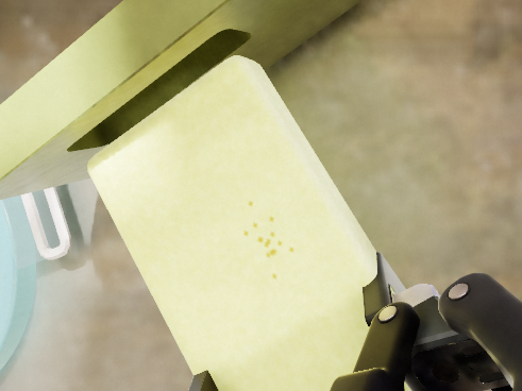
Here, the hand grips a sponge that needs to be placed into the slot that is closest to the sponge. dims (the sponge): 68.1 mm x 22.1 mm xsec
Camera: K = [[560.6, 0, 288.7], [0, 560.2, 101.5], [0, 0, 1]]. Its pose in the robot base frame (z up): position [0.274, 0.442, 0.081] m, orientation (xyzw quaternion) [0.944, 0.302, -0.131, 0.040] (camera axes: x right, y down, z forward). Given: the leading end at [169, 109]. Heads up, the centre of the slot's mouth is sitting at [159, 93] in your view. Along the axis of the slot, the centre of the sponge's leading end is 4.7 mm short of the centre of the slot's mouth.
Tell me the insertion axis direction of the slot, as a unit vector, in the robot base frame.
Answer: [-0.93, 0.36, 0.00]
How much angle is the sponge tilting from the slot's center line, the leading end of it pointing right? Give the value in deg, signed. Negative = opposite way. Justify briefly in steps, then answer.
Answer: Leading end at [169, 109]
50 mm back along its center line: [242, 236]
If it were straight, that would be at [244, 235]
The difference has a component of 2.1 px left
At about 3.1 px/mm, that's 2.1 / 3.1 = 0.7 mm
Its rear end leans asin(0.7 / 50) = 1° that way, so its leading end points right
Answer: 1
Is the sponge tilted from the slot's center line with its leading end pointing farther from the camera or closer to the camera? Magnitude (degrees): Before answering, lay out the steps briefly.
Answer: If it were straight, the sponge would be seen about 76° from end-on
It's seen about 73° from end-on
Its rear end leans 76 - 73 = 3° closer to the camera, so its leading end points farther from the camera
Answer: 3° farther
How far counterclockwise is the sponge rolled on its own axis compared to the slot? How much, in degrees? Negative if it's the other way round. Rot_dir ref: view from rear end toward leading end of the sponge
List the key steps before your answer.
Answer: Across its leading end, its midline runs from [99, 159] to [244, 54]
Matched to the slot, that would run from [103, 159] to [241, 53]
So it's rolled about 4° clockwise
Answer: -4
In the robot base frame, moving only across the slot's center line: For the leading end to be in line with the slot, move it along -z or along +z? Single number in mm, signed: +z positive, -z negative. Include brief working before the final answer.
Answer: Move right ≈ -0.2 mm, along [0.33, 0.85, -0.41]
Move farther from the camera ≈ -6.6 mm, along [-0.15, -0.38, -0.91]
z: -0.2 × -0.41 + -6.6 × -0.91 = 6.1 mm
Answer: 6.1
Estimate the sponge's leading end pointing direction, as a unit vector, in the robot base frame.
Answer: [-0.93, 0.36, -0.05]
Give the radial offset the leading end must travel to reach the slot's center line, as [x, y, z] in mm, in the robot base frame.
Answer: [0.9, 2.3, 6.1]
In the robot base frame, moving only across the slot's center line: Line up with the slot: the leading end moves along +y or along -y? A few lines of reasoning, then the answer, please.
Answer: Move right ≈ -0.2 mm, along [0.33, 0.85, -0.41]
Move farther from the camera ≈ -6.6 mm, along [-0.15, -0.38, -0.91]
y: -0.2 × 0.85 + -6.6 × -0.38 = 2.3 mm
Answer: +y
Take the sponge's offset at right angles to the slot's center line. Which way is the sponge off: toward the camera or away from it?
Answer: Away from the camera, 6.6 mm.
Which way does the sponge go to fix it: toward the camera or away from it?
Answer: Toward the camera, 6.6 mm.
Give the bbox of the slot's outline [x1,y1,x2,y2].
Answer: [60, 27, 256, 153]
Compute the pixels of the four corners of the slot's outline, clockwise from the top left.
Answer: [60, 153], [223, 27], [256, 34], [108, 145]
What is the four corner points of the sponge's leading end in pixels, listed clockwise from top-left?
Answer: [82, 160], [233, 50], [254, 58], [115, 158]
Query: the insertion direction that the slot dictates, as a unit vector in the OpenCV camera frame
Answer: [-0.53, -0.84, 0.15]
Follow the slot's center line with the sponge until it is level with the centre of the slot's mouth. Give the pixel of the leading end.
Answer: [162, 97]
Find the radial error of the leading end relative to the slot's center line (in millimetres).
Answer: 6.6
